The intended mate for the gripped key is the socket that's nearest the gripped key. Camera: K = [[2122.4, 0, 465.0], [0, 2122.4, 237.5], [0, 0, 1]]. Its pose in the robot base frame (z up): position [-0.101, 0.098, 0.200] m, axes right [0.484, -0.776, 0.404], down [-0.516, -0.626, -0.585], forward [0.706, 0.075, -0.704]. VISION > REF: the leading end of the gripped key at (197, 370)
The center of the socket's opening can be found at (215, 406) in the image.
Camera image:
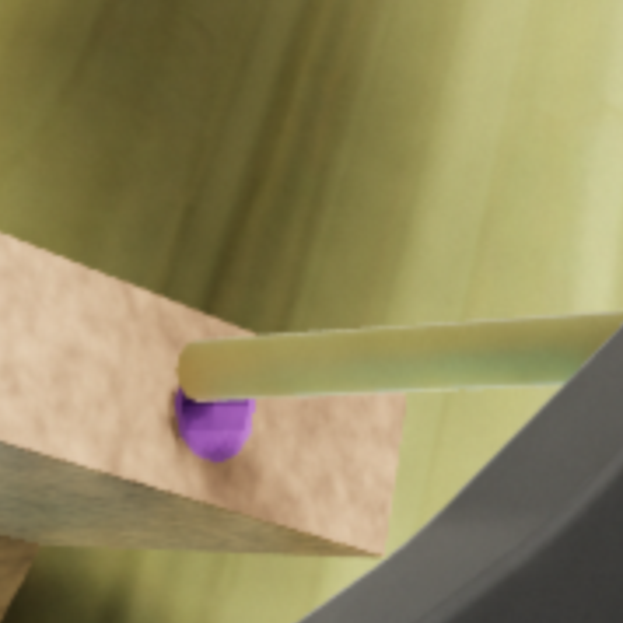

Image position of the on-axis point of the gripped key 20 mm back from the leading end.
(413, 359)
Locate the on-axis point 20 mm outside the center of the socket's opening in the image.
(423, 402)
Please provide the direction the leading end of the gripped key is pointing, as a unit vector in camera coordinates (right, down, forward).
[-0.80, 0.07, 0.59]
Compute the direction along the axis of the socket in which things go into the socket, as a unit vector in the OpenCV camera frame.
[-0.80, 0.06, 0.59]
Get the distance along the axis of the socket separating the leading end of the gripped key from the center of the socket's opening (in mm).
3.6
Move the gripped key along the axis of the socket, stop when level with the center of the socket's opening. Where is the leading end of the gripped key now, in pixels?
(162, 371)
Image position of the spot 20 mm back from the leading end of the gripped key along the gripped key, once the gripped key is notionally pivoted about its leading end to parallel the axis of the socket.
(414, 364)
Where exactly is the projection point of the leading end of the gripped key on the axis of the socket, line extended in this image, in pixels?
(251, 405)
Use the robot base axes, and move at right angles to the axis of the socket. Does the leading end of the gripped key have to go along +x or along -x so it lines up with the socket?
+x
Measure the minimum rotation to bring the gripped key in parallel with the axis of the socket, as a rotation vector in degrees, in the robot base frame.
[1, 0, 0]
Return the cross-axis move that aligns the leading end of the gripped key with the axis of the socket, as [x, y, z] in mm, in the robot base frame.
[3.3, -4.2, -3.4]
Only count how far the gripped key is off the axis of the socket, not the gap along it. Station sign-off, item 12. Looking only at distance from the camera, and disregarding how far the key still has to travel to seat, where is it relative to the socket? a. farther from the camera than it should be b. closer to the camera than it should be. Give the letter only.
b
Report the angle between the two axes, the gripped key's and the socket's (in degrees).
1
